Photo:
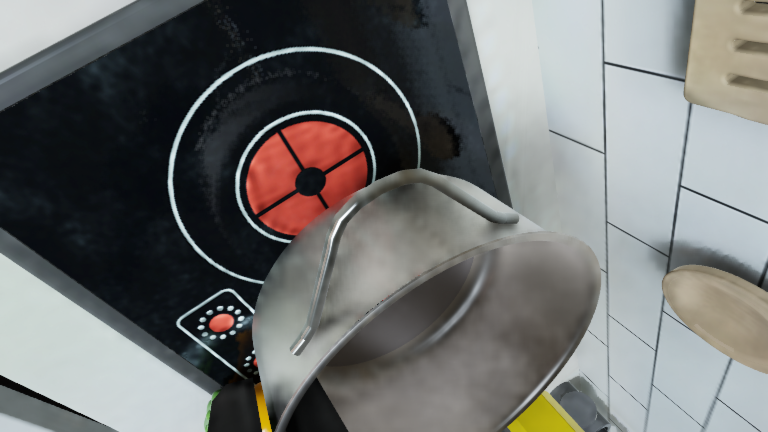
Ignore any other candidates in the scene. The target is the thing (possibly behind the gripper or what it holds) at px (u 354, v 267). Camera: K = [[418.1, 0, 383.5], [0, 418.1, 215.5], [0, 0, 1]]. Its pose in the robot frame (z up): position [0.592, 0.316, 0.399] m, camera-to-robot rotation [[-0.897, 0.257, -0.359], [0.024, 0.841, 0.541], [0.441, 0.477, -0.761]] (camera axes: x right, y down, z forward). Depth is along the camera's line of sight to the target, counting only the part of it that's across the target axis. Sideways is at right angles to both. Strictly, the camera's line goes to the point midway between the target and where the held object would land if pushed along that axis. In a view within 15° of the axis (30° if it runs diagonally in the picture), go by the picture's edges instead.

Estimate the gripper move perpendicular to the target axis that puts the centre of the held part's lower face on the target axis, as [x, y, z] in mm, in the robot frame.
[-2.3, 20.8, 0.0]

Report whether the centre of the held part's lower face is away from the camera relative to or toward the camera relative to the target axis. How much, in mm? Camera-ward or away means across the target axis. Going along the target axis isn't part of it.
20 mm toward

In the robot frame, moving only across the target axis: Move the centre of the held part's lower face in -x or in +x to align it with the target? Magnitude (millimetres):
2 mm -x

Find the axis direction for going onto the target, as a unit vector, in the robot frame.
[0.00, 0.00, -1.00]

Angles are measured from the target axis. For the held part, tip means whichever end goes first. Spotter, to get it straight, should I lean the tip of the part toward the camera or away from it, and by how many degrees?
Away from the camera, 4°
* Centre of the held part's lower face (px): (384, 285)
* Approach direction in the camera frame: [-0.44, -0.48, 0.76]
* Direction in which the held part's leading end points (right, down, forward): [-0.46, -0.52, 0.72]
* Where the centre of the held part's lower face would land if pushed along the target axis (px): (347, 235)
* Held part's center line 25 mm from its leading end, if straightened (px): (414, 326)
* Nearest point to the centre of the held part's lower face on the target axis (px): (389, 319)
